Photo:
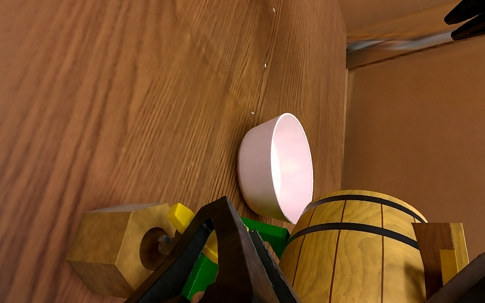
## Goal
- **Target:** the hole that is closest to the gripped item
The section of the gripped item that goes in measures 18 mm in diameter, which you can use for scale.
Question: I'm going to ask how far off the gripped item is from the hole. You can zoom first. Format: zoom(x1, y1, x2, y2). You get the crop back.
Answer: zoom(110, 183, 230, 303)
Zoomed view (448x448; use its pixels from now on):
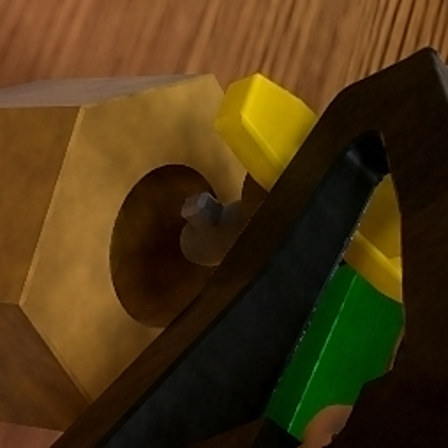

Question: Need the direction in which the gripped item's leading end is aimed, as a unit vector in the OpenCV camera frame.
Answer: [-0.83, 0.35, 0.44]

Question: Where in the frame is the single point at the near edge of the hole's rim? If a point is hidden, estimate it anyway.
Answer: [110, 241]

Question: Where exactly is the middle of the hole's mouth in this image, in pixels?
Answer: [169, 244]

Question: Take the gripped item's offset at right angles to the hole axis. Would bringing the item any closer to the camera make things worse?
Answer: No

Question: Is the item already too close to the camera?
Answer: No

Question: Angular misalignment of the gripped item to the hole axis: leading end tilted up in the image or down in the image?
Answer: Down

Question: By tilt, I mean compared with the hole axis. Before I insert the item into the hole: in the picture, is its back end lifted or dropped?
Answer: Lifted

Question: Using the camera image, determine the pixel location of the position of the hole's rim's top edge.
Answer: [179, 164]

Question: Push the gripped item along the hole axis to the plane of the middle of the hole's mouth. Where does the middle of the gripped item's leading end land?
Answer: [177, 242]

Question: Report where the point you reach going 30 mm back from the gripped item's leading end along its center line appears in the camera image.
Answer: [348, 195]

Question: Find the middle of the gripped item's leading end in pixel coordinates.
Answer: [192, 243]
